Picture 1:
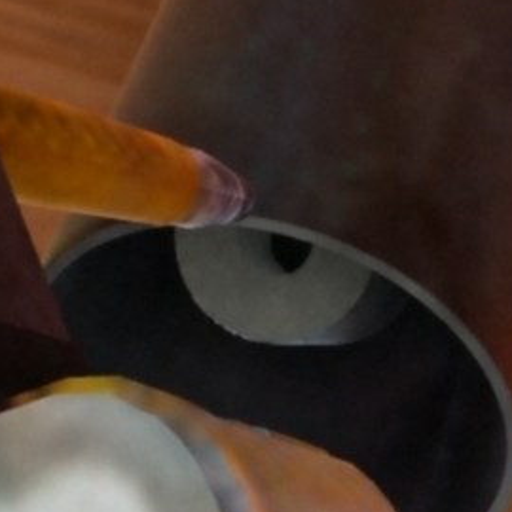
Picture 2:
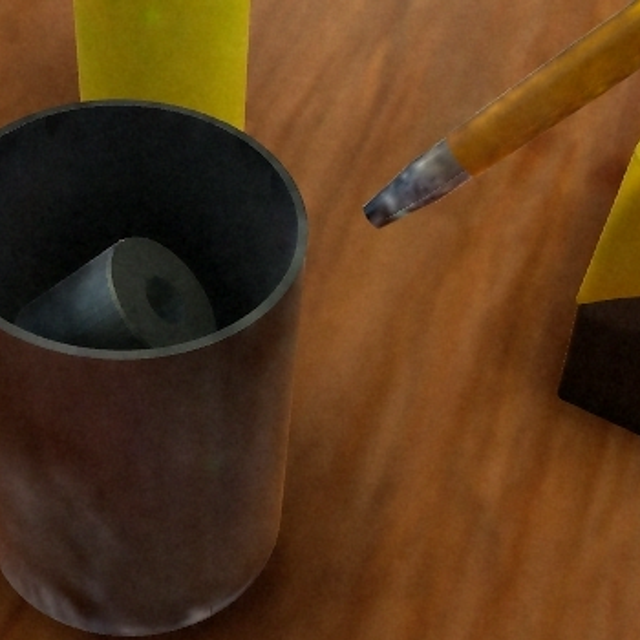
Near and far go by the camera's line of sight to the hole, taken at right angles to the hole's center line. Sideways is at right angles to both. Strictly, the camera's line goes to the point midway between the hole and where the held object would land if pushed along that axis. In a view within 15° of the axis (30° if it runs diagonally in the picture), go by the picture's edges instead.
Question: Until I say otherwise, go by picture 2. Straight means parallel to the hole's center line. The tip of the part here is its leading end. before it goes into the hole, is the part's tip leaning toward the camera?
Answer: yes
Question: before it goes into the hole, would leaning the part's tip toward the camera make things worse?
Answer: yes
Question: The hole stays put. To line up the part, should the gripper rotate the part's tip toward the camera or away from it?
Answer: Rotate the tip 5° away from the camera.
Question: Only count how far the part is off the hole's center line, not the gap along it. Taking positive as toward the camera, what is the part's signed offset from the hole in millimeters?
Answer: +4.0 mm
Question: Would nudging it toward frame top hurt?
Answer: No
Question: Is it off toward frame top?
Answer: No
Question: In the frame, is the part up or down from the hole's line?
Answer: It's down from the line in the frame.
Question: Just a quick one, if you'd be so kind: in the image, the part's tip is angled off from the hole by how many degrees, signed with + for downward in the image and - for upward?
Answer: +2°
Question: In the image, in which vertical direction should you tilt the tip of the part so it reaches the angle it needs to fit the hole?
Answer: Up
